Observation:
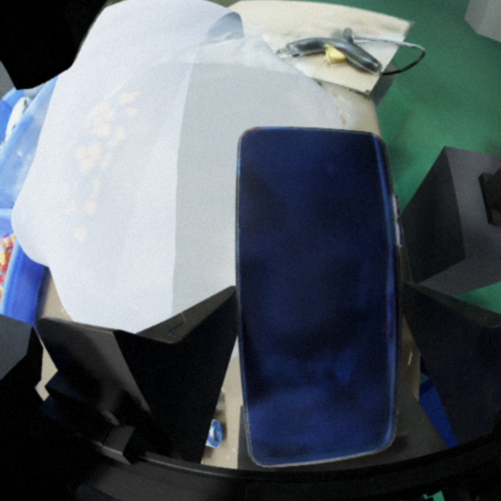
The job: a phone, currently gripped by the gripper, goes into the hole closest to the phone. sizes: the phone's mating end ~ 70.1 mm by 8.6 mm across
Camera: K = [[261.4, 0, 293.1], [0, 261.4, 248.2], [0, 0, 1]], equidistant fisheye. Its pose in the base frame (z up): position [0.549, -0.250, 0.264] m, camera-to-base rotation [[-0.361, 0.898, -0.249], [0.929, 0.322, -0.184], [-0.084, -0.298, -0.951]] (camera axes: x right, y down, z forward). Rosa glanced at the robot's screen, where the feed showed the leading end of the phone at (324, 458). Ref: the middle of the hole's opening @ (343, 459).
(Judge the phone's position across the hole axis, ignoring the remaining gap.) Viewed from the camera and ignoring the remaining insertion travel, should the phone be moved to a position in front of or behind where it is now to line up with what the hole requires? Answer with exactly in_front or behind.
behind
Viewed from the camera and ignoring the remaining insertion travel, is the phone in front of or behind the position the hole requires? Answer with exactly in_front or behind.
in_front
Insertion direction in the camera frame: [0.16, 0.95, 0.26]
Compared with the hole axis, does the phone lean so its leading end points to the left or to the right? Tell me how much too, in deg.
Left, 6°
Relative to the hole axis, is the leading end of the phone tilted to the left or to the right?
Left
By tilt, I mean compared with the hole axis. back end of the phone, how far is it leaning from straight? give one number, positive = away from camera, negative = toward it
+22°
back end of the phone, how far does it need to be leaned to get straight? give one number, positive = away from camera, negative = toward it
-22°
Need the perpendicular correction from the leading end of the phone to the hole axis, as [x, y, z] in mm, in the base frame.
[-5.6, 7.7, -1.8]
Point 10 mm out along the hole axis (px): (343, 450)
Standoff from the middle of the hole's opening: 7.8 mm
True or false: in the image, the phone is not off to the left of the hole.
False
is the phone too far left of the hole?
yes
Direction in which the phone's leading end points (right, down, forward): [0.03, 0.99, -0.11]
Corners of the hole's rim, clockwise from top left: (271, 462), (406, 429), (415, 446), (272, 482)
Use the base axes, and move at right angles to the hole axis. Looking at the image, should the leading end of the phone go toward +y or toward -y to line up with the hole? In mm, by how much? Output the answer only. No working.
+y, 7.7 mm
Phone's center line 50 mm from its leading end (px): (324, 369)
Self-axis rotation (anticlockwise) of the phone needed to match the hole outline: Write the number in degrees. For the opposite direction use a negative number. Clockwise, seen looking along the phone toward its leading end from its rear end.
-1
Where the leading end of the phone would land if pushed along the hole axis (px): (325, 465)
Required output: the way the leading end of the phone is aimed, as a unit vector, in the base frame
[0.91, 0.37, -0.19]
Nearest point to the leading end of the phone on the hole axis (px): (343, 452)
